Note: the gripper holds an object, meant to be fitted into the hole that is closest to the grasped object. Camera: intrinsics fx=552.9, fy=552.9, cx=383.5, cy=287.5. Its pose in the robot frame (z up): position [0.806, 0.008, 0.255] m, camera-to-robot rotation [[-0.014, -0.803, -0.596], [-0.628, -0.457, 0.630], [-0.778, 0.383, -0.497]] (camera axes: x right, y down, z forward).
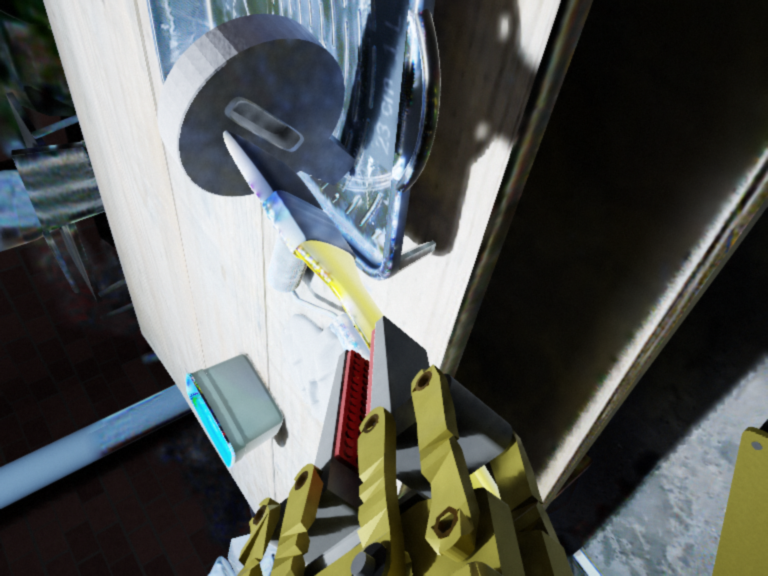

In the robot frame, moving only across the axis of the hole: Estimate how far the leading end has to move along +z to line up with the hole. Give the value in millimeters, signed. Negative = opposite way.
-14
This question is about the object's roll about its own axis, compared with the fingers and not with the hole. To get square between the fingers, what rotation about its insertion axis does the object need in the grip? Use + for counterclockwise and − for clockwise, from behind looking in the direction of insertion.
7°
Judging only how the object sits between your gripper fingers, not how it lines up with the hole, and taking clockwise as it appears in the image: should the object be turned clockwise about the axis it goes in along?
No
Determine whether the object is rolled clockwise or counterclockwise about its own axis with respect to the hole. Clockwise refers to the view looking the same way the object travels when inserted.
clockwise
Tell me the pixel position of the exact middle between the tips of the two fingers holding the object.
(382, 358)
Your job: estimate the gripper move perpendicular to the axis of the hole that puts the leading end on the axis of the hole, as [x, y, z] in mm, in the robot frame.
[-1.2, 0.5, -14.2]
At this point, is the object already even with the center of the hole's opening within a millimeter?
no
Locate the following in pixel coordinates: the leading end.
(257, 151)
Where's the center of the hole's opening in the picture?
(267, 126)
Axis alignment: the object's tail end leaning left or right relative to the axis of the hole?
left
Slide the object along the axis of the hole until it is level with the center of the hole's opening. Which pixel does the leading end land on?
(242, 131)
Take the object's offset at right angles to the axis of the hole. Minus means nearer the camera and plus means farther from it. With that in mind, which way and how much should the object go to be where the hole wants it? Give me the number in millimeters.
+9 mm
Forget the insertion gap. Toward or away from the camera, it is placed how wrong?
Too much toward the camera
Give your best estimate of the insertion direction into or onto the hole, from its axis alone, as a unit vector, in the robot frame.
[0.39, 0.92, 0.00]
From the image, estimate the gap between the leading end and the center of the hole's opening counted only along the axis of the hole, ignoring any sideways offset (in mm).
15 mm
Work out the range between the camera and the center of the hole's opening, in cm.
29.6 cm
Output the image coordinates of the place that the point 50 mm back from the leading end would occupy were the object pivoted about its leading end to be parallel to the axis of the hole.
(313, 222)
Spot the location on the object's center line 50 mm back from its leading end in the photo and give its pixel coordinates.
(307, 227)
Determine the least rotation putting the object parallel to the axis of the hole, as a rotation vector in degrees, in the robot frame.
[3, -1, 2]
